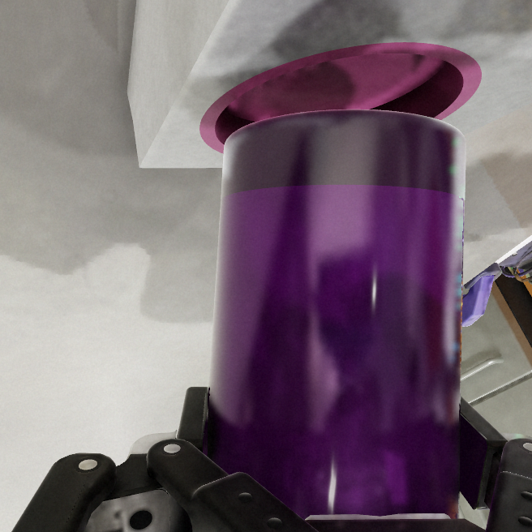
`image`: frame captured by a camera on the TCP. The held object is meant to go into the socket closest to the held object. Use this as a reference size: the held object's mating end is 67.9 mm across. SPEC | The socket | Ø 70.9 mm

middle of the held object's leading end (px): (340, 144)
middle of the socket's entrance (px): (334, 117)
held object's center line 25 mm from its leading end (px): (336, 232)
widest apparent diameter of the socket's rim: 253 px
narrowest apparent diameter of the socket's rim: 91 px
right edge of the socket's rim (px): (460, 92)
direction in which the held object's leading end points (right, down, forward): [0.03, -0.99, -0.13]
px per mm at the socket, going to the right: 3.5
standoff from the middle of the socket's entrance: 9 mm
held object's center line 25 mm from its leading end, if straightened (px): (350, 231)
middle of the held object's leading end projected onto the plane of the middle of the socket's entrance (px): (337, 111)
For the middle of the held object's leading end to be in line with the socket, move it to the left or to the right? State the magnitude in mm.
1 mm left
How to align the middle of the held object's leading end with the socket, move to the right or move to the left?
left
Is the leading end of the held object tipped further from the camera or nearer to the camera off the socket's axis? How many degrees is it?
2.8° nearer
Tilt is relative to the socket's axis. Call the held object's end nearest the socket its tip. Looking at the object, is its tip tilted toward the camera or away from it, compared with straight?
toward
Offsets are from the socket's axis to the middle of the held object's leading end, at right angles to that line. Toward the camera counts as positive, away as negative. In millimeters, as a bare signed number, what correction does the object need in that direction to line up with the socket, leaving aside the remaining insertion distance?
-4
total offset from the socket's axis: 4 mm
